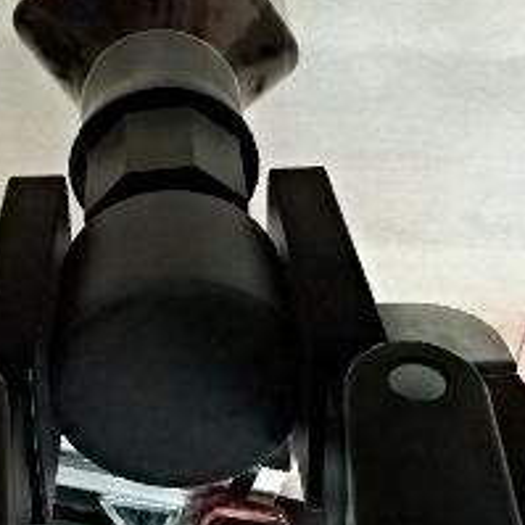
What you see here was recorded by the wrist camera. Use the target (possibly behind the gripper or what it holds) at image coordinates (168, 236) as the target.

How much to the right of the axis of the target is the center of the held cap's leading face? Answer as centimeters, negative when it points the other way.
0.02
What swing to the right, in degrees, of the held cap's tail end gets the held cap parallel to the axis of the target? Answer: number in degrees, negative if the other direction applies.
0
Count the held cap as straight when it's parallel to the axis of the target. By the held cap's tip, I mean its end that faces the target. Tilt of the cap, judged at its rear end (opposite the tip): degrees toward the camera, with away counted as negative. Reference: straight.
5°
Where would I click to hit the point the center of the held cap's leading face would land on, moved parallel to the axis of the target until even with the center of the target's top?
[170, 235]
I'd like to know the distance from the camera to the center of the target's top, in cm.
13.0 cm
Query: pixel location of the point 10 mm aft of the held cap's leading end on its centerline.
[174, 342]
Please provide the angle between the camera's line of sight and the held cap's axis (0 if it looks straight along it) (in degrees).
36°
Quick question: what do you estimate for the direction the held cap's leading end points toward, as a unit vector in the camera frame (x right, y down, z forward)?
[-0.02, -0.44, 0.90]
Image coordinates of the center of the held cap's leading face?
[172, 288]
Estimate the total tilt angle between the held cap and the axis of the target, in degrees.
5°
